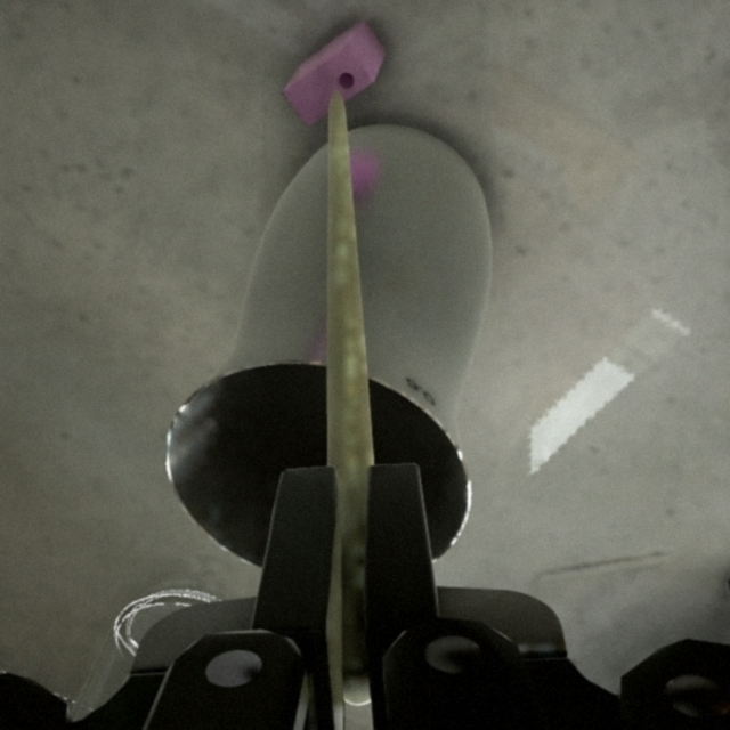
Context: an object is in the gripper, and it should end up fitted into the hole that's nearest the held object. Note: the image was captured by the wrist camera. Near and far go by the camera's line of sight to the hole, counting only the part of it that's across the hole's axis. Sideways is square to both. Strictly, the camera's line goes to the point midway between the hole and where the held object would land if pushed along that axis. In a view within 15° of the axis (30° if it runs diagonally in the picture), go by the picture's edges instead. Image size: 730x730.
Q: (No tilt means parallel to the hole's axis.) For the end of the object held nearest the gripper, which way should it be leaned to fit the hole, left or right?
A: left
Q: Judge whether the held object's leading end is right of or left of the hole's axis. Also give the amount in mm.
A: 1.0 mm left
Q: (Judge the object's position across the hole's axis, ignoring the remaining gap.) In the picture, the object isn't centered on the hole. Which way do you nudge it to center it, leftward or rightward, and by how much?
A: Rightward, 1.0 mm
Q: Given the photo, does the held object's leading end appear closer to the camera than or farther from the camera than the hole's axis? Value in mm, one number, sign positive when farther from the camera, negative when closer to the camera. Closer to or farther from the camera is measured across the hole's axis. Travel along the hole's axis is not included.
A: 3.3
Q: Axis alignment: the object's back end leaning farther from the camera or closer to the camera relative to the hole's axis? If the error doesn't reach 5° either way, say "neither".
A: closer
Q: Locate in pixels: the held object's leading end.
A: (336, 93)
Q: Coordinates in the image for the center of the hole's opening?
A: (346, 80)
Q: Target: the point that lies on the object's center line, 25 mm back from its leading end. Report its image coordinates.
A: (337, 118)
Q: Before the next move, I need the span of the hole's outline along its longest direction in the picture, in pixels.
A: 16
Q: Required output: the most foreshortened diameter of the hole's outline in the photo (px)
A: 15
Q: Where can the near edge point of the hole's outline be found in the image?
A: (349, 73)
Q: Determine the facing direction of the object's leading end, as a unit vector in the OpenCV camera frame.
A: [-0.04, -0.57, 0.82]
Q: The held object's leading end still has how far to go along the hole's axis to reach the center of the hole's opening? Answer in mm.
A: 6.1 mm
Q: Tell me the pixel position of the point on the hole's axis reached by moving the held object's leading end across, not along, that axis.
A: (343, 86)
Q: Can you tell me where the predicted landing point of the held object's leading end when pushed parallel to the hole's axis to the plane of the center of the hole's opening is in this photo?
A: (339, 87)
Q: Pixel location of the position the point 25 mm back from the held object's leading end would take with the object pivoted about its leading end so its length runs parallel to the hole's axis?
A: (322, 120)
